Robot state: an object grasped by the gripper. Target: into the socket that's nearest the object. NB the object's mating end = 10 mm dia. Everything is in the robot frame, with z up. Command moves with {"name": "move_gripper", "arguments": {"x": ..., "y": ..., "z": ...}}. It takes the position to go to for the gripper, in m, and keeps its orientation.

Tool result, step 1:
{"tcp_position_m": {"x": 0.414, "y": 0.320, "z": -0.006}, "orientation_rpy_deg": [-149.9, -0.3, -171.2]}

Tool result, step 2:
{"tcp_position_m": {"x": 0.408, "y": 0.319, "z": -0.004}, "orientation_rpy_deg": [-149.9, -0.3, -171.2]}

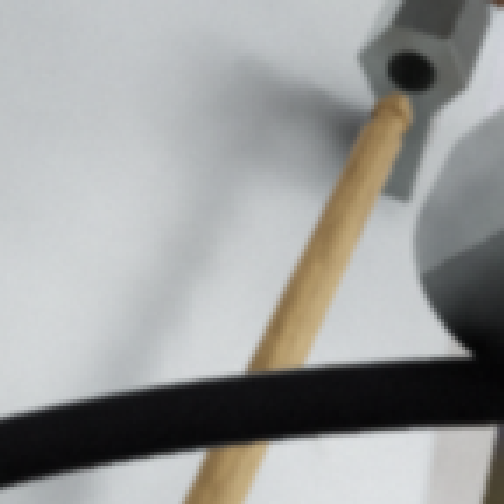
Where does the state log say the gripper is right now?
{"x": 0.408, "y": 0.319, "z": -0.004}
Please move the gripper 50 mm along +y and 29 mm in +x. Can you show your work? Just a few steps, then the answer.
Now at {"x": 0.408, "y": 0.319, "z": -0.004}
Move by {"x": 0.029, "y": 0.050, "z": 0.000}
x: 0.408 + 0.029 = 0.437
y: 0.319 + 0.050 = 0.369
z: -0.004 + 0.000 = -0.004
=> {"name": "move_gripper", "arguments": {"x": 0.437, "y": 0.369, "z": -0.004}}
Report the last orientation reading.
[-149.9, -0.3, -171.2]
